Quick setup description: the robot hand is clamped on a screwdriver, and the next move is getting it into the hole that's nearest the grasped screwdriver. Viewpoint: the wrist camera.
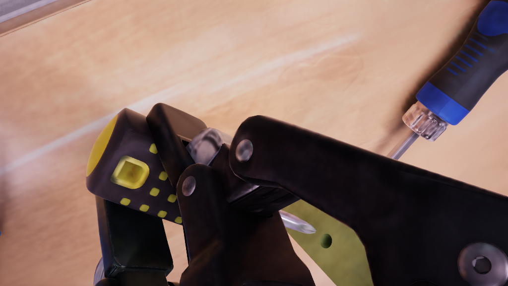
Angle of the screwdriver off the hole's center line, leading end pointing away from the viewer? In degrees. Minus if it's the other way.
-9
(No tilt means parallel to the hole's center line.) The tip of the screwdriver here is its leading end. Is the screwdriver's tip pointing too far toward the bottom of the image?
Yes
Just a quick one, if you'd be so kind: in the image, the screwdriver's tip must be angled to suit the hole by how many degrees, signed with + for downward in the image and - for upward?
-5°
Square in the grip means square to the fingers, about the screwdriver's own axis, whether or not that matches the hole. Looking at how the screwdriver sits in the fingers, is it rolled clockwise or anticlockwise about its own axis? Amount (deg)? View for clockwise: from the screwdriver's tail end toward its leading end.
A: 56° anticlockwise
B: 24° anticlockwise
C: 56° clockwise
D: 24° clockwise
B
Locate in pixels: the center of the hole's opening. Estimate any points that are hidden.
(326, 241)
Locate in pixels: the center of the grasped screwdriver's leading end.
(315, 231)
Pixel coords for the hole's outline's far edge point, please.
(320, 239)
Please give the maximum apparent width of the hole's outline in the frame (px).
15
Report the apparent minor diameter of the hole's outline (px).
12
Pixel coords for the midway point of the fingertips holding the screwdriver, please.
(150, 154)
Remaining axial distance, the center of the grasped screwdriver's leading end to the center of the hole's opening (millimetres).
9.7 mm
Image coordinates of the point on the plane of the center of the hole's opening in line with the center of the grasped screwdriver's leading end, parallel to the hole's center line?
(327, 234)
